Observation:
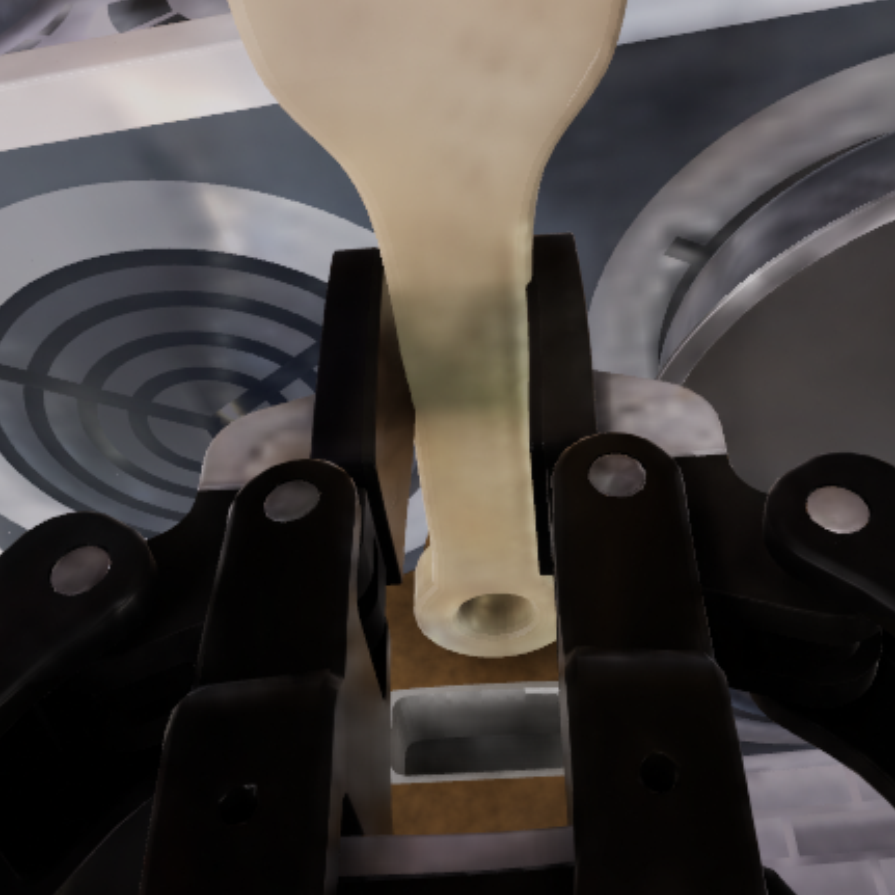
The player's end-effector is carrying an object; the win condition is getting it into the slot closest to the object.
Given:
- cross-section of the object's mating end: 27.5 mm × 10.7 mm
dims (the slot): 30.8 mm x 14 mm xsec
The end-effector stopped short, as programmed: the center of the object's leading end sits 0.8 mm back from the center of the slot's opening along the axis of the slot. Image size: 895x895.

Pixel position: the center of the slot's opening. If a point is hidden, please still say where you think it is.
(482, 730)

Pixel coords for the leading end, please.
(499, 635)

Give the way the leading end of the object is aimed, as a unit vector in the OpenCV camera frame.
[0.07, 0.74, 0.67]

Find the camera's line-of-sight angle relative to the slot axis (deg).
23.7

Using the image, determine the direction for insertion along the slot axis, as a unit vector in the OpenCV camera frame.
[0.07, 0.70, 0.71]

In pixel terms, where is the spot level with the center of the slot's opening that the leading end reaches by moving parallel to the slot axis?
(499, 637)

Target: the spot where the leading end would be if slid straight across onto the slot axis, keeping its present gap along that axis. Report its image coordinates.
(481, 728)

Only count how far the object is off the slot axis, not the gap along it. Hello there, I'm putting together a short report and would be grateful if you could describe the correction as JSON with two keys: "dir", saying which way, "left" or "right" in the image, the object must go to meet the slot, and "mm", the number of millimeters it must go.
{"dir": "left", "mm": 5.1}

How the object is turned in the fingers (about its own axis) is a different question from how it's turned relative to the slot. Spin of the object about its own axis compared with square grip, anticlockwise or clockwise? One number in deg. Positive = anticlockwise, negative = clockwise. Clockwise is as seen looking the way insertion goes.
0.4

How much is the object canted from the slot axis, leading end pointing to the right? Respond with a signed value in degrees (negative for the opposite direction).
-0.6

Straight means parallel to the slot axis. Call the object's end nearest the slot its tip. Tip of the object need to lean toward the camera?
No

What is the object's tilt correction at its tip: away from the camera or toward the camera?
The tip needs 3.4° away from the camera.

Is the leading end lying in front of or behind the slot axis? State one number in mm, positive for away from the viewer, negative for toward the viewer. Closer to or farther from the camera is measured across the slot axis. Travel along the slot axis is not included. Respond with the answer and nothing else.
16.3
